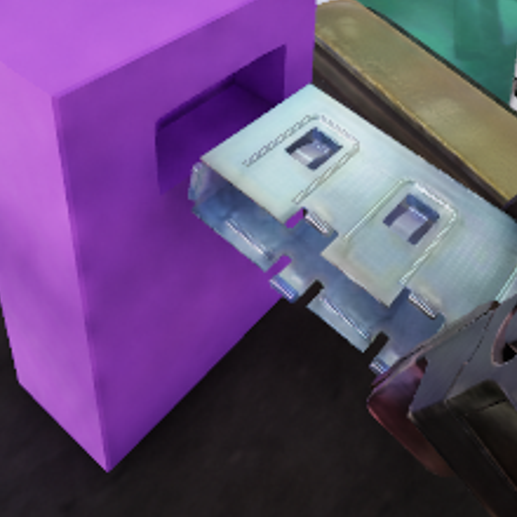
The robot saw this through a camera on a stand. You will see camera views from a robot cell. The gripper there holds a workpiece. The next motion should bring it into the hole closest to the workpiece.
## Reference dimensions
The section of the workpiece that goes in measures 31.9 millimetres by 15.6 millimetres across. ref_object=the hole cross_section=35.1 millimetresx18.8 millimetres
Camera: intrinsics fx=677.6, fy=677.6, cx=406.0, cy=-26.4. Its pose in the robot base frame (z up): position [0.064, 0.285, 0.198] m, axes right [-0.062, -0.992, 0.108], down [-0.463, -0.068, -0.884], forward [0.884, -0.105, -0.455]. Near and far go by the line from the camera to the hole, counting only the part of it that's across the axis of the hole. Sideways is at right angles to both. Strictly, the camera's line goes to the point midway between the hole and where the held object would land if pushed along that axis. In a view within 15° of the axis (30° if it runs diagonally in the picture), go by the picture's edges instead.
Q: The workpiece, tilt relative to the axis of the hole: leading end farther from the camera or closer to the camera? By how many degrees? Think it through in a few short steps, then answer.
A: If it were straight, the workpiece would be seen about 58° from end-on
It's seen about 67° from end-on
Its back end leans 67 - 58 = 9° farther from the camera, so its leading end points closer to the camera
So: 9° closer
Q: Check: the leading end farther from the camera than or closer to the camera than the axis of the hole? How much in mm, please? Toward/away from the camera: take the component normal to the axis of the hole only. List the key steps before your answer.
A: Leading end at (248, 139), hole at (226, 113)
Gap along the axis ≈ 6.0 mm
Pushed straight in, it lands at (227, 126)
Its miss has a component of 7.7 px farther from the camera
Scale that way ≈ 2.72 px/mm
Offset = 7.7 / 2.72 = 2.8 mm
So: 2.8 mm farther
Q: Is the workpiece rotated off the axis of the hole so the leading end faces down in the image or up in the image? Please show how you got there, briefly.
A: Leading end at (248, 139)
50 mm back along its center line: (451, 299)
If it were straight, that would be at (462, 266)
The difference has a component of 35.1 px down in the image
At about 6.09 px/mm, that's 35.1 / 6.09 = 5.8 mm
Its back end leans asin(5.8 / 50) = 7° that way, so its leading end points up in the image
So: Up
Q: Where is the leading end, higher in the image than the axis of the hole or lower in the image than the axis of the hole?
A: Lower
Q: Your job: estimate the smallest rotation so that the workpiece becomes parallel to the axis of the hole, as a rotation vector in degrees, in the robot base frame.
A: [-8, 6, 0]
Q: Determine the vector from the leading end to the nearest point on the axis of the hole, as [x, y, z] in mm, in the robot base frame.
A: [-0.2, 0.1, 3.5]
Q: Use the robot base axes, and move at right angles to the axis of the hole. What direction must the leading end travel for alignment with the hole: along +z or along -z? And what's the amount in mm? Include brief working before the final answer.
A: Move down in the image ≈ -2.1 mm, along [-0.62, 0.46, -0.64]
Move farther from the camera ≈ -2.8 mm, along [0.51, -0.38, -0.77]
z: -2.1 × -0.64 + -2.8 × -0.77 = 3.5 mm
So: 3.5 mm +z
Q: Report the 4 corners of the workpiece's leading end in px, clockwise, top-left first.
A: (192, 154), (306, 79), (293, 127), (183, 207)
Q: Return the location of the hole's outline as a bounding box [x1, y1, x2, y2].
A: [153, 41, 286, 197]
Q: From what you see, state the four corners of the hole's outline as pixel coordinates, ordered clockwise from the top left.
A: (153, 119), (286, 41), (283, 109), (158, 197)
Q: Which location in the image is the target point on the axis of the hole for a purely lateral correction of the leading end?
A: (248, 126)
